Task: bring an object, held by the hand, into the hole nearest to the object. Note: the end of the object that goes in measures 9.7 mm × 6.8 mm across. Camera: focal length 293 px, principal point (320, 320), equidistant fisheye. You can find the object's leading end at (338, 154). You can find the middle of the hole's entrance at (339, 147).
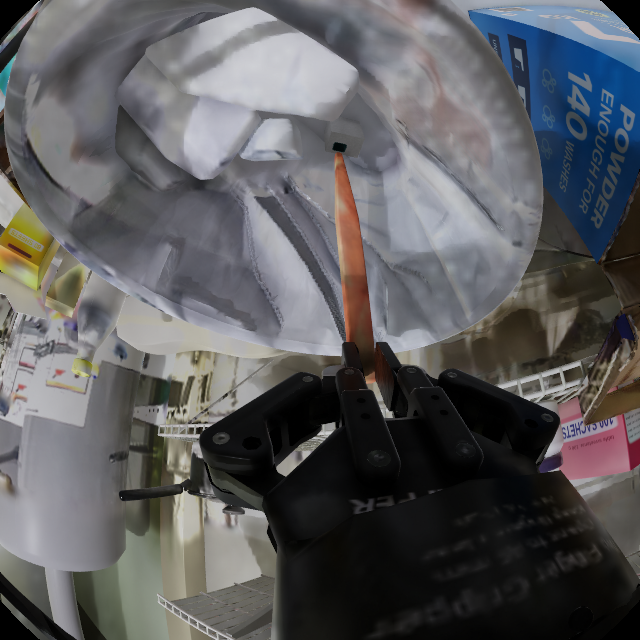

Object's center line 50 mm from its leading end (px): (342, 188)
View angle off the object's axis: 36 degrees
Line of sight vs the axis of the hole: 28 degrees
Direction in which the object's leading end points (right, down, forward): [-0.04, -0.93, 0.37]
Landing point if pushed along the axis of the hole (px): (337, 147)
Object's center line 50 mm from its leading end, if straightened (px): (341, 183)
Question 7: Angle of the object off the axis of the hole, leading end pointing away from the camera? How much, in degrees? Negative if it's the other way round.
-7
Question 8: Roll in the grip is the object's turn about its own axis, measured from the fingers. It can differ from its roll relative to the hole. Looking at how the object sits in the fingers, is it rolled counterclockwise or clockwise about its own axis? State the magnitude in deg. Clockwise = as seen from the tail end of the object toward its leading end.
Unclear from this view: probably between 38 degrees clockwise and 9 degrees clockwise. I'd look again from closer, or from another side.
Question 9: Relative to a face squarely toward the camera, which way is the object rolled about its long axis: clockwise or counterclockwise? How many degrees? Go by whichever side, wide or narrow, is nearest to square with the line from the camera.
Can't tell exactly from this view: somewhere between 47 degrees clockwise and 18 degrees clockwise. A closer look or another angle would help.
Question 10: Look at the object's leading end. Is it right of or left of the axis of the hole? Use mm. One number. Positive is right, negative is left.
-2.4
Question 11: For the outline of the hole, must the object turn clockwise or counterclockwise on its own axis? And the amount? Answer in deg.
Can't tell exactly from this view: probably between 4 degrees clockwise and 24 degrees counterclockwise. A closer look or another angle would help.
